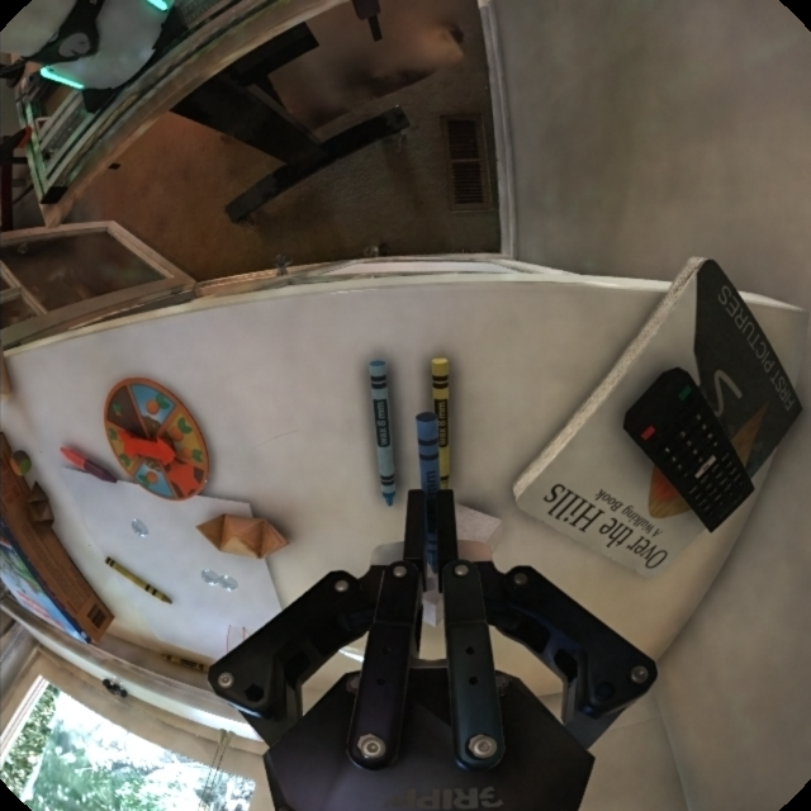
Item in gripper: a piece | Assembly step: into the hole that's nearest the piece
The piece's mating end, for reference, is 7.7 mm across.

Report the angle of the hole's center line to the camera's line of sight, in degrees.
39
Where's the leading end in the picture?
(435, 572)
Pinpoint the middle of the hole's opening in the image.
(428, 584)
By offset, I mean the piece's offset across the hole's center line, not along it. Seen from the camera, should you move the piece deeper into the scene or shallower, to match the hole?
Shallower
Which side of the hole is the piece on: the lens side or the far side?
the far side
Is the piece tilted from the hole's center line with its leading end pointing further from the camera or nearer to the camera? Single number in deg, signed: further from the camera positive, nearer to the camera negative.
0
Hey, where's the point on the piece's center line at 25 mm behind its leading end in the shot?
(433, 537)
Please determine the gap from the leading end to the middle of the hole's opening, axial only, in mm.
4
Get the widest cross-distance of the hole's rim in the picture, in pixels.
19
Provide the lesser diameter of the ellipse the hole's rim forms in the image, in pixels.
14
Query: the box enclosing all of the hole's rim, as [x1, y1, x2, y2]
[419, 577, 437, 591]
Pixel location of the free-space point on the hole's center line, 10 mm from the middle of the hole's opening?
(427, 571)
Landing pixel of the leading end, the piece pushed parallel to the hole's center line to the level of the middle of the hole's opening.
(435, 577)
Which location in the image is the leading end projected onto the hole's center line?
(428, 579)
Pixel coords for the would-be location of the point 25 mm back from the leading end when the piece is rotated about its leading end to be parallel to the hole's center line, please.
(435, 537)
